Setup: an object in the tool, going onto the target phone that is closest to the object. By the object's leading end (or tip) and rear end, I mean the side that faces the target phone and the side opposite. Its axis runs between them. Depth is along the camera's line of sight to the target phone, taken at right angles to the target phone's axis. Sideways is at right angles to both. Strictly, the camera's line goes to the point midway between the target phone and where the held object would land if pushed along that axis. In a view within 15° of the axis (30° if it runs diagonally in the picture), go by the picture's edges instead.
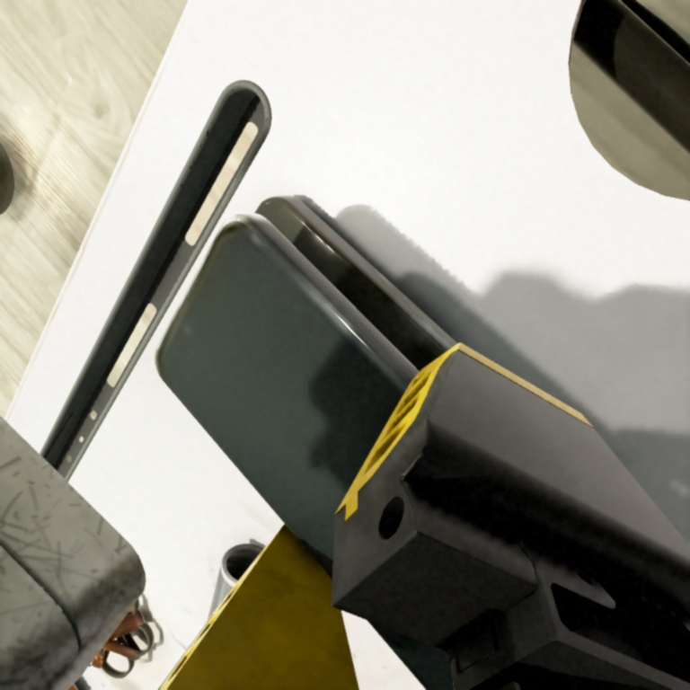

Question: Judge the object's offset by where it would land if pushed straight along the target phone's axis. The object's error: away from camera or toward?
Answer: Toward the camera.
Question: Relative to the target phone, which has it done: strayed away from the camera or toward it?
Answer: toward
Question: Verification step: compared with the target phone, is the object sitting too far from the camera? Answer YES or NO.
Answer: NO
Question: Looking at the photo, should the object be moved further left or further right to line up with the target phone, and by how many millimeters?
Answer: Further left, 5.0 mm
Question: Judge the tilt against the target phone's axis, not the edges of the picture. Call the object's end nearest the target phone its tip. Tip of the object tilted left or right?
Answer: Right
